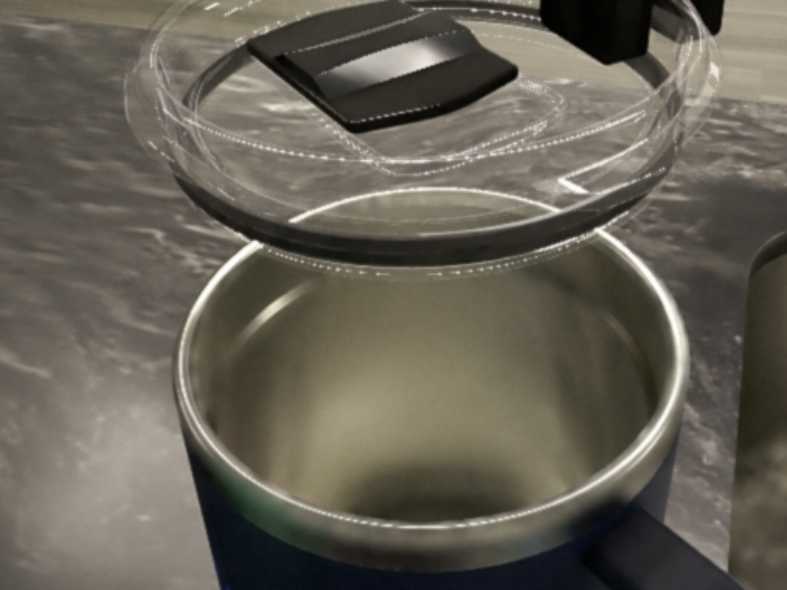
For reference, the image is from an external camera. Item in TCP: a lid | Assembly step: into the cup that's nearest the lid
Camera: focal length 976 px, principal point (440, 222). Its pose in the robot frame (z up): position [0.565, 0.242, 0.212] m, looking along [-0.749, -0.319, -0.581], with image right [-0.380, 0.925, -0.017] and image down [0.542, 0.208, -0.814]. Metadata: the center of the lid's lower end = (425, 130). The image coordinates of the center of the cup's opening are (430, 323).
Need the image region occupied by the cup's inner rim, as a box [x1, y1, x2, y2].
[189, 193, 671, 520]

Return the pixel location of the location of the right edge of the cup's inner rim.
(667, 315)

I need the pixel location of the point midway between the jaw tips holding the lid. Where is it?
(626, 28)

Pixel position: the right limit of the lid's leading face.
(670, 119)

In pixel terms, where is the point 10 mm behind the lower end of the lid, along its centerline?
(423, 74)

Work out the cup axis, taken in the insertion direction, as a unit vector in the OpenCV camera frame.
[0.02, 0.81, 0.58]

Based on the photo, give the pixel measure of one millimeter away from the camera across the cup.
3.8

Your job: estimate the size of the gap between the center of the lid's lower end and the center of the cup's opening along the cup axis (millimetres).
33.7

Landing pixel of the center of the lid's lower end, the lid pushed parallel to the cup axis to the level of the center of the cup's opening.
(430, 289)

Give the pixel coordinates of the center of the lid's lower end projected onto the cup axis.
(425, 160)

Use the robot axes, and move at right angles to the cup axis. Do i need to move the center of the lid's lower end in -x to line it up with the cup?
no

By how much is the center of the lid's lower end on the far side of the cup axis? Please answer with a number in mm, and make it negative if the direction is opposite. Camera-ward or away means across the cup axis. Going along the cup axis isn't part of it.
9.2

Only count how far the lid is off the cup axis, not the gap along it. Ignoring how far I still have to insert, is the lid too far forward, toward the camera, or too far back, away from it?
It's too far back.

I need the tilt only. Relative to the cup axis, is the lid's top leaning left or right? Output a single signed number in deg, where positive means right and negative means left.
-1

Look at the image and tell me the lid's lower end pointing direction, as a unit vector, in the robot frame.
[0.01, 0.02, -1.00]

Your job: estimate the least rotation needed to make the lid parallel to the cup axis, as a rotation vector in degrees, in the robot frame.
[-1, 0, 0]

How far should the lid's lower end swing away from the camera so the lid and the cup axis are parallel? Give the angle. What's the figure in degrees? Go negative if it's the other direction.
1

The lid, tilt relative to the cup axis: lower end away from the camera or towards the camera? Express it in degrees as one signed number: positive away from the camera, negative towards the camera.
-1
